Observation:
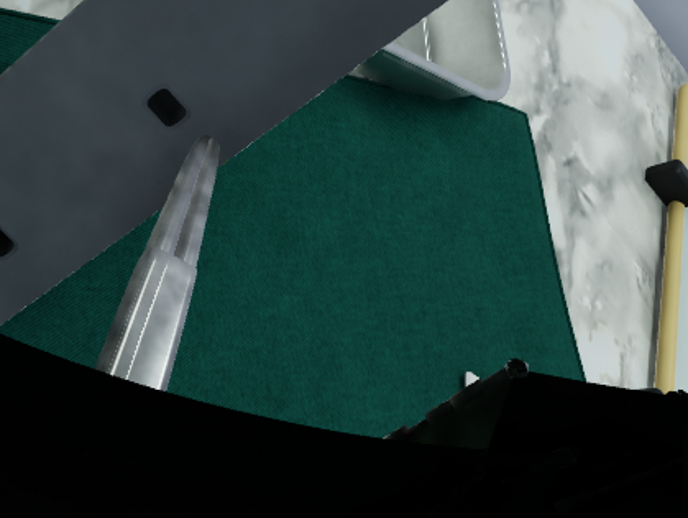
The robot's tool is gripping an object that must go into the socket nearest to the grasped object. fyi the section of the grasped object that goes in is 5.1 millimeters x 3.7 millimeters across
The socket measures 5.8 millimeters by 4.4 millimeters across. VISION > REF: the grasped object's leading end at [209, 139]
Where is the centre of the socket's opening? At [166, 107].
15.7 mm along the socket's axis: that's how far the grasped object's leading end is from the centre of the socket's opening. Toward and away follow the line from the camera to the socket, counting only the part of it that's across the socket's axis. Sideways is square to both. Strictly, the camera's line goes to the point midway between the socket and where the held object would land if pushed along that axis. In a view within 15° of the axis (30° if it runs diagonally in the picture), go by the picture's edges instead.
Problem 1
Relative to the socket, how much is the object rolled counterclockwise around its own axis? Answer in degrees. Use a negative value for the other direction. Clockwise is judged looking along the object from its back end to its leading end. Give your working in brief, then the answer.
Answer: Across its leading end, its midline runs from [198, 133] to [219, 145]
Matched to the socket, that would run from [200, 132] to [217, 146]
So it's rolled about 16° counterclockwise
Answer: +16
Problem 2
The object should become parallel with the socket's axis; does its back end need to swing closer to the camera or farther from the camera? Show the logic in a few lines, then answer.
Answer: If it were straight, the object would be seen about 27° from end-on
It's seen about 49° from end-on
Its back end leans 49 - 27 = 22° farther from the camera, so its leading end points closer to the camera
Answer: closer
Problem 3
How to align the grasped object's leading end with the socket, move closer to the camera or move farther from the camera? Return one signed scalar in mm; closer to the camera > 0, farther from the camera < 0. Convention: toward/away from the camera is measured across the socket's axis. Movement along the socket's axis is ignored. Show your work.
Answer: Leading end at [209, 139], socket at [166, 107]
Gap along the axis ≈ 15.7 mm
Pushed straight in, it lands at [224, 94]
Its miss has a component of 35.5 px closer to the camera
Scale that way ≈ 6.0 px/mm
Offset = 35.5 / 6.0 = 5.9 mm
Answer: -5.9
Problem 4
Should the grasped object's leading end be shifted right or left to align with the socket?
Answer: left
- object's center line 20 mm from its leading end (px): [166, 266]
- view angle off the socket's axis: 26 degrees
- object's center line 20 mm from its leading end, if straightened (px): [180, 218]
